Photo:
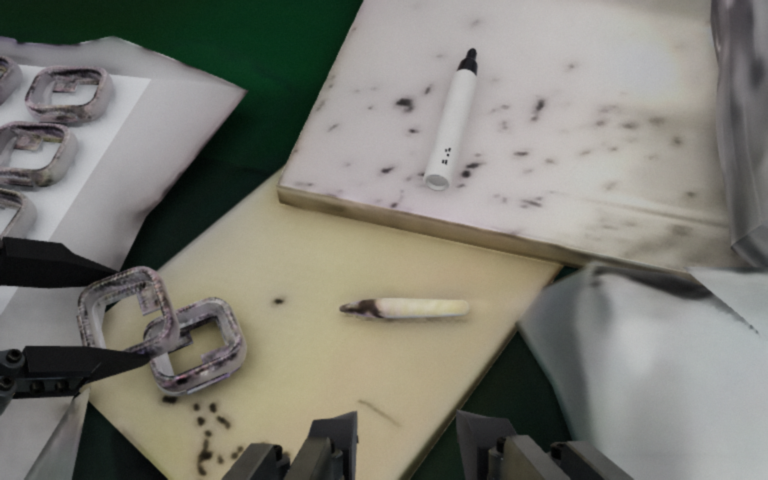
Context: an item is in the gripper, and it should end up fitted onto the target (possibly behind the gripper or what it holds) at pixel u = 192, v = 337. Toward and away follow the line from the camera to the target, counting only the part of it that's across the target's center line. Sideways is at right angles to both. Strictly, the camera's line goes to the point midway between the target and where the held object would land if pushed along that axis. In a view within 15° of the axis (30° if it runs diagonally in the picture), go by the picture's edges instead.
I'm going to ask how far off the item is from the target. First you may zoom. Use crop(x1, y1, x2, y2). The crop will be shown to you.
crop(30, 110, 400, 480)
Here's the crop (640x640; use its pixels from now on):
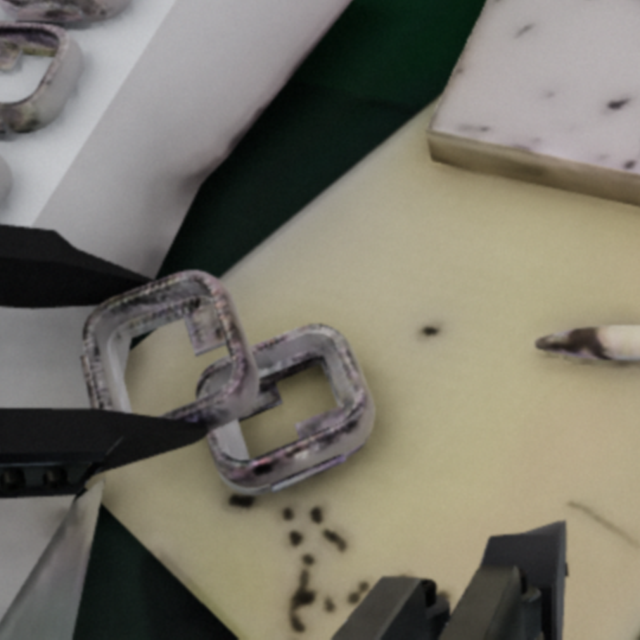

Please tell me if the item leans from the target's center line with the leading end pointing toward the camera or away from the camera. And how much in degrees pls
0°

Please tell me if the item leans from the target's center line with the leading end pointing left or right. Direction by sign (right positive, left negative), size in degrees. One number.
1

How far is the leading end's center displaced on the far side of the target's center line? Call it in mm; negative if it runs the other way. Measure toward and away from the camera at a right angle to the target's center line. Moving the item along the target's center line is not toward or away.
16.5

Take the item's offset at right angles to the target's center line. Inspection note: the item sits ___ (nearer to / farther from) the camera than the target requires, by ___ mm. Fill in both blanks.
Farther from, 16.5 mm

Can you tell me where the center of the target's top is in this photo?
(280, 393)

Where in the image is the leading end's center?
(176, 366)

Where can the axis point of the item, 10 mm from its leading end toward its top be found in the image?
(164, 350)

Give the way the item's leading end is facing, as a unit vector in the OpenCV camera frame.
[0.02, 0.56, 0.83]

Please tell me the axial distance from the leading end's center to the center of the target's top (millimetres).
16.6 mm

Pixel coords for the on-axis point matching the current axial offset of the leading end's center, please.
(266, 368)

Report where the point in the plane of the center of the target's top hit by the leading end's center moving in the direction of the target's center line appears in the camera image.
(194, 392)
